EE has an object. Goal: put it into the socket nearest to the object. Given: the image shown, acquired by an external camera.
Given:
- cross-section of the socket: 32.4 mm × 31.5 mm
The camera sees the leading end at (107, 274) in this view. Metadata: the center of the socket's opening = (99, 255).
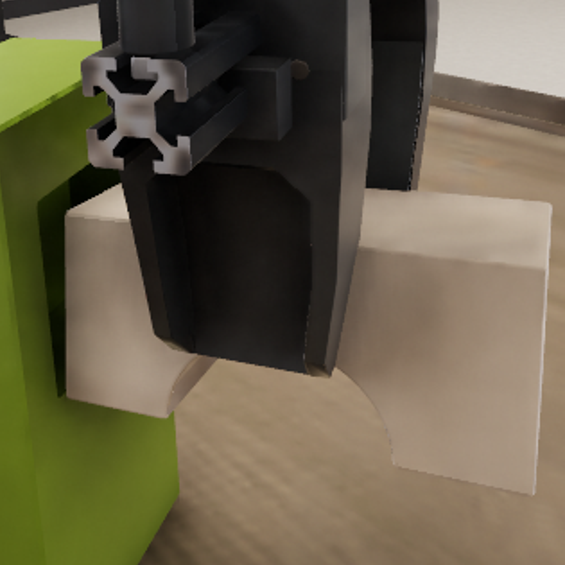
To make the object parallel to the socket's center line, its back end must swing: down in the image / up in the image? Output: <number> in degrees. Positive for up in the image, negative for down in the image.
-1
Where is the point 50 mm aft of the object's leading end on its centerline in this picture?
(438, 323)
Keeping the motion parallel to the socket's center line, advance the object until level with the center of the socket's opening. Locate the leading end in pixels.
(103, 273)
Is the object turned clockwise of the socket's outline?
Yes.
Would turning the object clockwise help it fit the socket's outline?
No.
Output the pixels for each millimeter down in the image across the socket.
6.4
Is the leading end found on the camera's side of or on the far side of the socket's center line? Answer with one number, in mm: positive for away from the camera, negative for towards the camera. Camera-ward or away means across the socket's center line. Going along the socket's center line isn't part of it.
+2.2
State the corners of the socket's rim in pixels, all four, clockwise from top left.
(36, 202), (136, 128), (148, 296), (57, 400)
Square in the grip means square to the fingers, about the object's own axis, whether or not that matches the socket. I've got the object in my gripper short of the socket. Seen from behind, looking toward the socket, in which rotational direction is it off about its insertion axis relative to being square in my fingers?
Clockwise
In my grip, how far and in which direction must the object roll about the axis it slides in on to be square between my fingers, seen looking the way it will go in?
7° counterclockwise
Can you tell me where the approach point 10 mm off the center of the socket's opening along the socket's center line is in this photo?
(157, 264)
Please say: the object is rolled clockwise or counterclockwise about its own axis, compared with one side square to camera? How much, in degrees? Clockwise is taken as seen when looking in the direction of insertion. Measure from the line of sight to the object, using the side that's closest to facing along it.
counterclockwise, 22 deg
